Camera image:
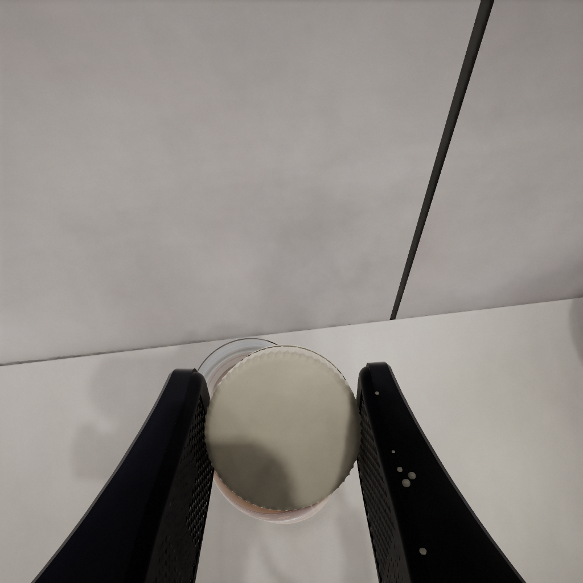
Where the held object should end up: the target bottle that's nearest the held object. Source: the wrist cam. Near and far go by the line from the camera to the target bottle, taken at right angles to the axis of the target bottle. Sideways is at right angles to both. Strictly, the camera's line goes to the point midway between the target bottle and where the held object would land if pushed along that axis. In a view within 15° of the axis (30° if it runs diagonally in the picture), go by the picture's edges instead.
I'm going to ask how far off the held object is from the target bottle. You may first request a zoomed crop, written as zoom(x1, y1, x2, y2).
zoom(130, 263, 450, 583)
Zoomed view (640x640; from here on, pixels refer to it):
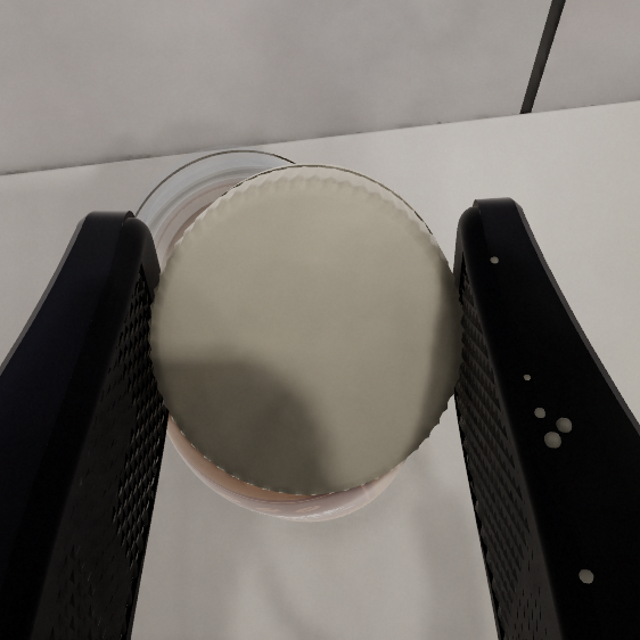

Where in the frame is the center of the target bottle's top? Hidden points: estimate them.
(224, 236)

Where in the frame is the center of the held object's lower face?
(311, 302)

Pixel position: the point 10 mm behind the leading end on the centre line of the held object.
(307, 323)

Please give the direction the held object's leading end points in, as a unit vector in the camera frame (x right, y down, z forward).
[0.02, 0.04, 1.00]

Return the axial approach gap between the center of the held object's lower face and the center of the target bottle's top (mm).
9.2 mm

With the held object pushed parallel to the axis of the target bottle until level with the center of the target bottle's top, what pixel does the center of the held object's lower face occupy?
(316, 320)

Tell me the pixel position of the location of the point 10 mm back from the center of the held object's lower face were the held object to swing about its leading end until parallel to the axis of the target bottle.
(304, 280)

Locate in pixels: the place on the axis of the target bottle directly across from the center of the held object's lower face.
(212, 213)

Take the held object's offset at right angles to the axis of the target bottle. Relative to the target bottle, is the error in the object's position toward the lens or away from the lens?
Toward the lens

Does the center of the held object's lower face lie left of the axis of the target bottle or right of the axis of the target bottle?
right

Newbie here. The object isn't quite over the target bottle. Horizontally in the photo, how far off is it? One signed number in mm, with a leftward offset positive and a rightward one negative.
-6.3 mm

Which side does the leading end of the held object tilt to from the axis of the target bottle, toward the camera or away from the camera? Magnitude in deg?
away, 24°

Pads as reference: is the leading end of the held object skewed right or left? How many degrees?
0°
